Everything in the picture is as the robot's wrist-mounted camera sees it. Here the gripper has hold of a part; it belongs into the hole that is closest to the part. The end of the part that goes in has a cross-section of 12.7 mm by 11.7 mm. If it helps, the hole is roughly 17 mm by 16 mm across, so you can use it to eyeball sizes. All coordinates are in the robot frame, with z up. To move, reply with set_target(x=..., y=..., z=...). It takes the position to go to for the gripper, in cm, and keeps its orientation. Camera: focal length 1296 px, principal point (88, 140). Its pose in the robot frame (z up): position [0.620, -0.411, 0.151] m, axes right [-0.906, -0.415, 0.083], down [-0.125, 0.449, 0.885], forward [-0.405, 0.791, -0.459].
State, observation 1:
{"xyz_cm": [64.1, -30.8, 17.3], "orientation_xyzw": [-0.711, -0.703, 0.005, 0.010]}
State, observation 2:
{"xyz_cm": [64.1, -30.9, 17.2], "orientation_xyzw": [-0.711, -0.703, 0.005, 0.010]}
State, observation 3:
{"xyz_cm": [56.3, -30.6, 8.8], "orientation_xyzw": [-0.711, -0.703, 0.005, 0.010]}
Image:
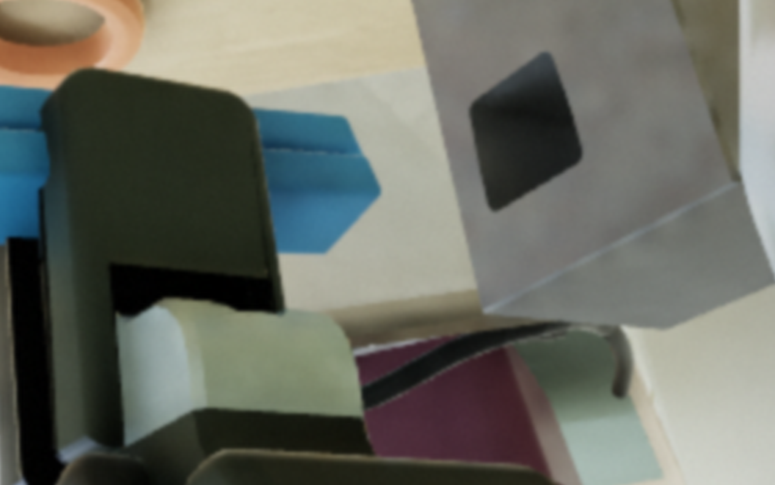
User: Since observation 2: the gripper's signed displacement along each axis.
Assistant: [-7.8, 0.3, -8.4]
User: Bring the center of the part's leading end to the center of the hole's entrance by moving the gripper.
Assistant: set_target(x=53.2, y=-30.5, z=7.6)
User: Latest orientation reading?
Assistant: [-0.711, -0.703, 0.005, 0.010]
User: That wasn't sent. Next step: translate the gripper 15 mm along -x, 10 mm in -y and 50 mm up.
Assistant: set_target(x=54.8, y=-31.6, z=13.8)
